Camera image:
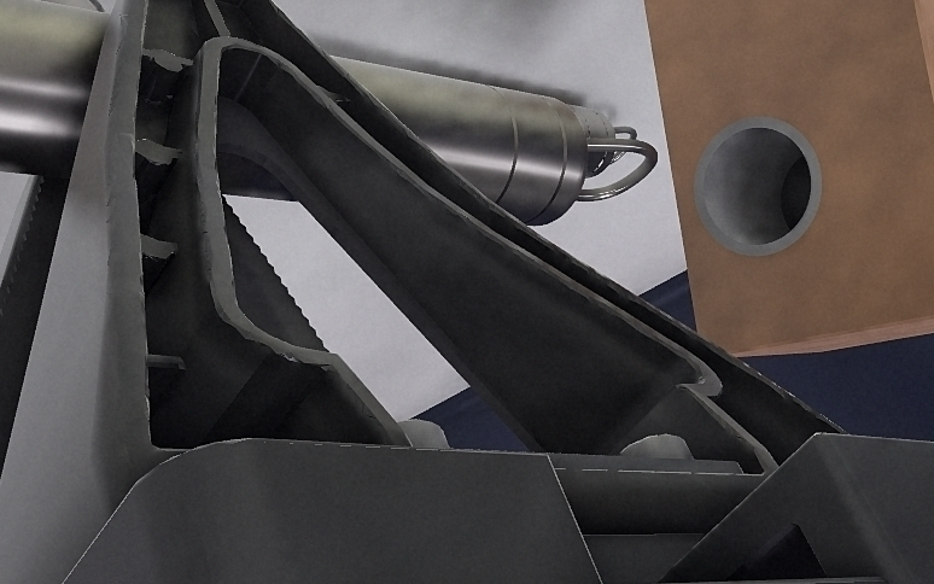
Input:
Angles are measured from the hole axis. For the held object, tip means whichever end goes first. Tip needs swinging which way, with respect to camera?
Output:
Away from the camera.

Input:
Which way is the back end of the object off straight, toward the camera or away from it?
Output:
Away from the camera, by 13°.

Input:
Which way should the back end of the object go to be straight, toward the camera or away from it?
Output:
Toward the camera, by 13°.

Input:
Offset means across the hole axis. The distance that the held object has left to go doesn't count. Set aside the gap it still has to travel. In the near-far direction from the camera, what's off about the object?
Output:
It's too far from the camera.

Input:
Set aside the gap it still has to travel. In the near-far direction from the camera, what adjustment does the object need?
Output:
Move it nearer the camera.

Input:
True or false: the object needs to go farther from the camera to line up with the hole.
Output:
False

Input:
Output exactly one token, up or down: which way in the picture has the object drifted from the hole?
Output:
down
